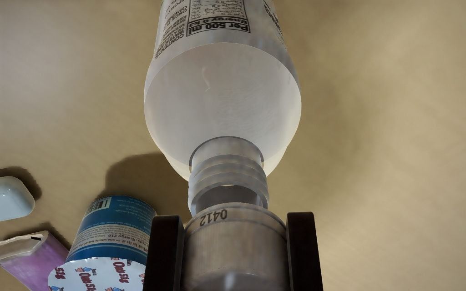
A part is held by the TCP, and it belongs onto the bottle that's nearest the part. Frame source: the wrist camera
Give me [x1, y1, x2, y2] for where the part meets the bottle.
[150, 131, 310, 291]
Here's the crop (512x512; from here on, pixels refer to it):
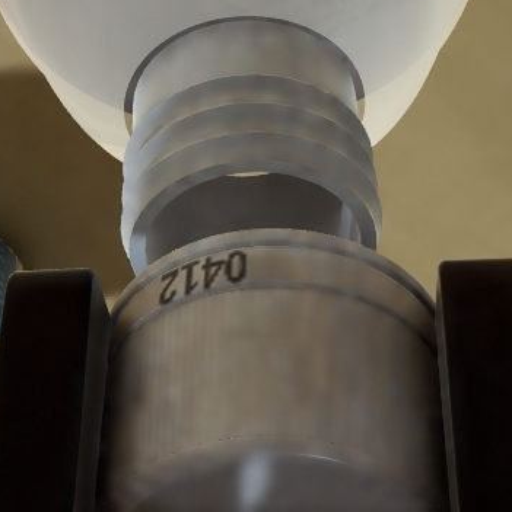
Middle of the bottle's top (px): [253, 249]
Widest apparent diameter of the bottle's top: 248 px
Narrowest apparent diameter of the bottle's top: 168 px
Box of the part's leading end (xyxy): [102, 225, 448, 467]
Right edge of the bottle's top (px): [378, 240]
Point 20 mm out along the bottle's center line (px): [263, 414]
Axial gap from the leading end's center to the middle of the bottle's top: 13 mm
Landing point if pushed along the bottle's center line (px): [268, 249]
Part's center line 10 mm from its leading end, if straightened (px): [282, 445]
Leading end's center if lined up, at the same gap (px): [259, 354]

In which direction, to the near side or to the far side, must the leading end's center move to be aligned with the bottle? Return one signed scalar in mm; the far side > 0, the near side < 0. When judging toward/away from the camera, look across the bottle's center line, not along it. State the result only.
0

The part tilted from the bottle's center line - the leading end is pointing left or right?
Right

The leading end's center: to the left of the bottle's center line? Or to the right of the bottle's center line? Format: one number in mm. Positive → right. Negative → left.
1

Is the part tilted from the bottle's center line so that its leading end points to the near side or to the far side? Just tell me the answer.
Far side

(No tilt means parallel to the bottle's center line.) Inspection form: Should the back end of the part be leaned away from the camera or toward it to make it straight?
The back end should be leaned 4.8° away from the camera.
